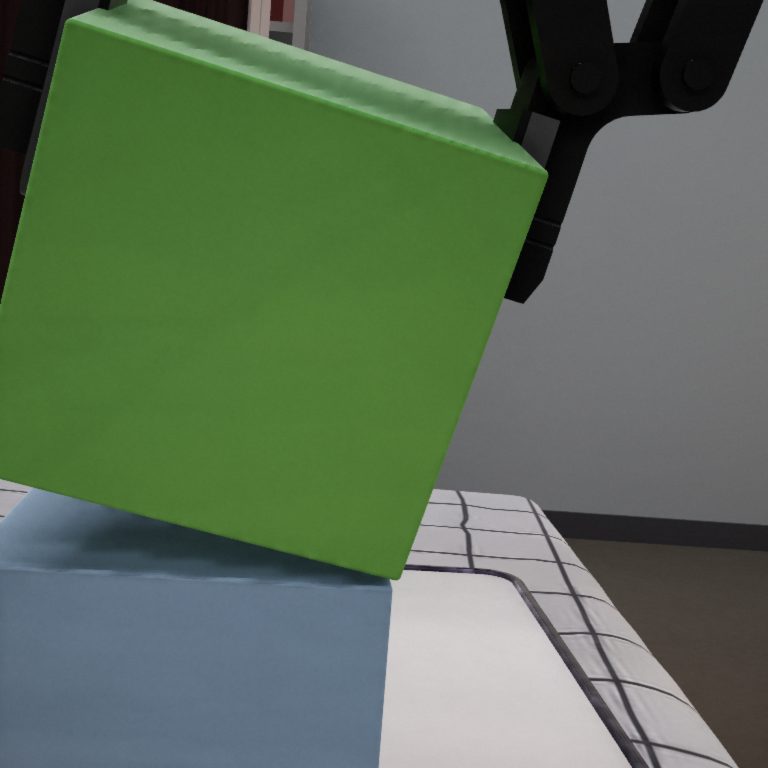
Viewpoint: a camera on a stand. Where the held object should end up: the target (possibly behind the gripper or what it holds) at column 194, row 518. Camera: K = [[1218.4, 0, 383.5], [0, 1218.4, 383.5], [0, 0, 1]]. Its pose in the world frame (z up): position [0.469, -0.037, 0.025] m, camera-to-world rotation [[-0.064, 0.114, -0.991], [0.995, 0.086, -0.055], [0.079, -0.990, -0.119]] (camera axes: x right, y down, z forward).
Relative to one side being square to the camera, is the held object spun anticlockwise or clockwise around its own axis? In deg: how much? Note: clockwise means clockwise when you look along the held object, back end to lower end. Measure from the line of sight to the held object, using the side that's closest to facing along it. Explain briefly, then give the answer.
Across its lower end, its midline runs from (11, 393) to (386, 493)
Square to the camera, that would run from (13, 390) to (386, 496)
So it's rolled about 2° anticlockwise
Answer: 2° anticlockwise
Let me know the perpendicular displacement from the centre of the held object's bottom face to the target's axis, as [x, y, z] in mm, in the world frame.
[-3.3, -1.5, 0.0]
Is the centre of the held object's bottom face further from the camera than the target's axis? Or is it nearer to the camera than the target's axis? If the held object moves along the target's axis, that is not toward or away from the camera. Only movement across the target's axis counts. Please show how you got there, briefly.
Lower end at (203, 444), target at (194, 518)
Gap along the axis ≈ 15.0 mm
Pushed straight on, it lands at (198, 523)
Its miss has a component of 4.4 px nearer to the camera
Scale that way ≈ 1.27 px/mm
Offset = 4.4 / 1.27 = 3.5 mm
Answer: nearer
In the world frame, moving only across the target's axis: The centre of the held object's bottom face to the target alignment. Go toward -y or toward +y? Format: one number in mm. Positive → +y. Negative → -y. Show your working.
Move to the right ≈ -0.8 mm, along [-0.20, 0.98, 0.00]
Move further from the camera ≈ 3.5 mm, along [-0.98, -0.20, 0.00]
y: -0.8 × 0.98 + 3.5 × -0.2 = -1.5 mm
Answer: -1.5
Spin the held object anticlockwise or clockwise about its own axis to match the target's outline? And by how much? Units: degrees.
3° clockwise
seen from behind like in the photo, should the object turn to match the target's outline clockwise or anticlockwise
clockwise
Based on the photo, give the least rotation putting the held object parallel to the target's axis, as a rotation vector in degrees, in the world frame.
[14, -11, 0]
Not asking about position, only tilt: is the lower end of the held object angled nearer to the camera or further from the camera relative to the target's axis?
further
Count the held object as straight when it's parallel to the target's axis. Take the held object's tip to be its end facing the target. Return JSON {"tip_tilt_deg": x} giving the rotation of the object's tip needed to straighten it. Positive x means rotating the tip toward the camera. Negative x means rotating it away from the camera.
{"tip_tilt_deg": 14}
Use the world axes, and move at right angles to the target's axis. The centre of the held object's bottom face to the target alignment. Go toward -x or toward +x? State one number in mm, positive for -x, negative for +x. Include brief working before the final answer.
Move to the right ≈ -0.8 mm, along [-0.20, 0.98, 0.00]
Move further from the camera ≈ 3.5 mm, along [-0.98, -0.20, 0.00]
x: -0.8 × -0.2 + 3.5 × -0.98 = -3.3 mm
Answer: 3.3
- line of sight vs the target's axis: 76°
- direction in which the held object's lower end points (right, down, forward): [-0.31, 0.90, 0.31]
